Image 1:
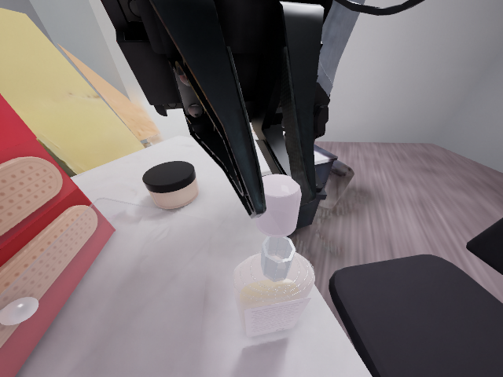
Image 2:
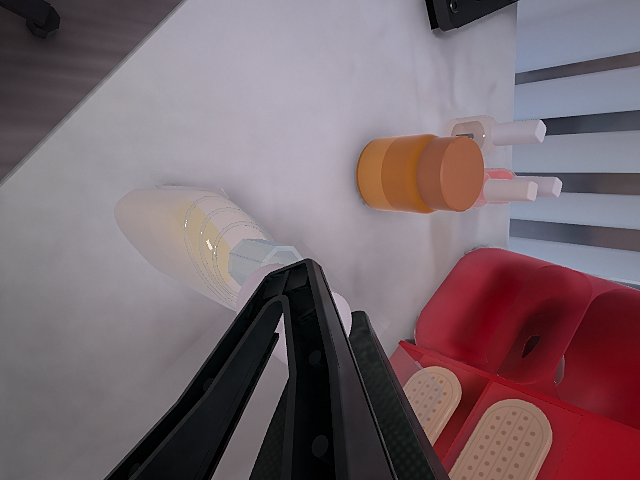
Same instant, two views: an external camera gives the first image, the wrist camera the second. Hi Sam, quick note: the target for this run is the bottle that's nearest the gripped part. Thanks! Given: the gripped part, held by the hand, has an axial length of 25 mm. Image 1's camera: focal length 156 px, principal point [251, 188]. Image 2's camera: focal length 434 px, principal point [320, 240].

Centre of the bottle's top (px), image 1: [278, 246]
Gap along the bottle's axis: 7 mm
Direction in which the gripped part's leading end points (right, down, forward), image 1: [0.05, 0.84, 0.53]
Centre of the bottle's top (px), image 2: [282, 272]

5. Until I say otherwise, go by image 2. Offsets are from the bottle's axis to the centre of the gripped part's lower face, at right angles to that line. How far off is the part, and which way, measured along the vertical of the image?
9 mm toward the bottom

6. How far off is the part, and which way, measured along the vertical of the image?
9 mm toward the bottom
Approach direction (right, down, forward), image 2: [-0.63, -0.11, 0.77]

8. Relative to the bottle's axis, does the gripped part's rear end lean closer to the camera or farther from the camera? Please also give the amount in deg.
Closer, 0.7°
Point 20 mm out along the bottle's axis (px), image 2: [325, 285]
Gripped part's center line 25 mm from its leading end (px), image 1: [277, 180]
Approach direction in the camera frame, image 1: [0.00, 0.80, 0.60]
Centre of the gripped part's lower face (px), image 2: [271, 300]
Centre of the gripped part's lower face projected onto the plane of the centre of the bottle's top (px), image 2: [257, 295]
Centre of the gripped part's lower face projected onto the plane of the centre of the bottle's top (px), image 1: [274, 230]

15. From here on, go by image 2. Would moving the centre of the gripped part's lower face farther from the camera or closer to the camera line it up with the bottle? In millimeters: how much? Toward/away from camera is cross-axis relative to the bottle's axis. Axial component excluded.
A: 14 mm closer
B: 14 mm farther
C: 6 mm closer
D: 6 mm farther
D

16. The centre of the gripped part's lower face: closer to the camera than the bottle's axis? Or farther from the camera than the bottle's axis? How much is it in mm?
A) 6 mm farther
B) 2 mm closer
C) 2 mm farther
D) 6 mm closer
D
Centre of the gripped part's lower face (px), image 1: [275, 221]

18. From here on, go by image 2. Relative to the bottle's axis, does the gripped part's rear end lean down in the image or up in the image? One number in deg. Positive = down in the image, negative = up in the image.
+5.4
